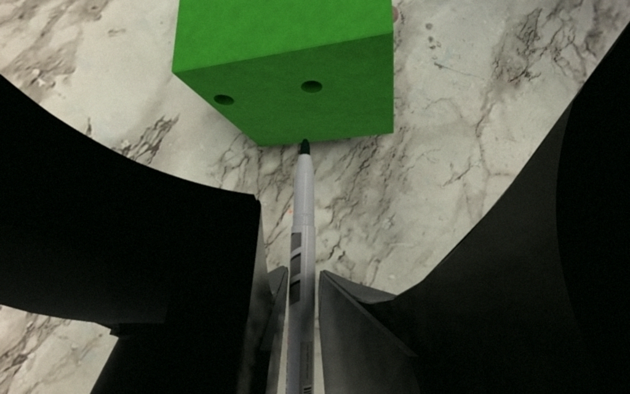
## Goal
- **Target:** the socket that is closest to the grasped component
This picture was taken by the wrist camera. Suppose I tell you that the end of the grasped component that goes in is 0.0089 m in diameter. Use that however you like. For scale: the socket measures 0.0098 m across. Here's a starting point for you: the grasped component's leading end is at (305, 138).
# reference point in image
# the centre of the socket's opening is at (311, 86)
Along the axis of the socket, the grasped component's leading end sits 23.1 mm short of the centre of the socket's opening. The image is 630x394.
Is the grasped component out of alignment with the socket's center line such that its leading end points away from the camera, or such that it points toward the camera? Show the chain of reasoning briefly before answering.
If it were straight, the grasped component would be seen about 67° from end-on
It's seen about 63° from end-on
Its rear end leans 67 - 63 = 4° toward the camera, so its leading end points away from the camera
So: away
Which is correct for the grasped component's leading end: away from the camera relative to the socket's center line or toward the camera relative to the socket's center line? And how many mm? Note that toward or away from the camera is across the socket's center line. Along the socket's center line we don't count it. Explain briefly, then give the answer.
Leading end at (305, 138), socket at (311, 86)
Gap along the axis ≈ 23.1 mm
Pushed straight in, it lands at (305, 91)
Its miss has a component of 5.1 px away from the camera
Scale that way ≈ 1.22 px/mm
Offset = 5.1 / 1.22 = 4.2 mm
So: away, 4.2 mm
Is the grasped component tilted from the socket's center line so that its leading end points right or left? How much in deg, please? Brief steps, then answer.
Leading end at (305, 138)
50 mm back along its center line: (302, 251)
If it were straight, that would be at (304, 251)
The difference has a component of 1.6 px left
At about 2.44 px/mm, that's 1.6 / 2.44 = 0.7 mm
Its rear end leans asin(0.7 / 50) = 1° that way, so its leading end points right
So: right, 1°
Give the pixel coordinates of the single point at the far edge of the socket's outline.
(311, 92)
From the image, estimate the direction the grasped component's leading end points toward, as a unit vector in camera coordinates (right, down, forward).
[0.01, -0.96, 0.27]
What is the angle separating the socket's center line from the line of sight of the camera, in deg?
58°
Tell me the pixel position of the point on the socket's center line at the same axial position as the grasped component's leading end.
(311, 134)
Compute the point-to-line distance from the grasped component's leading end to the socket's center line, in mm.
4.9 mm
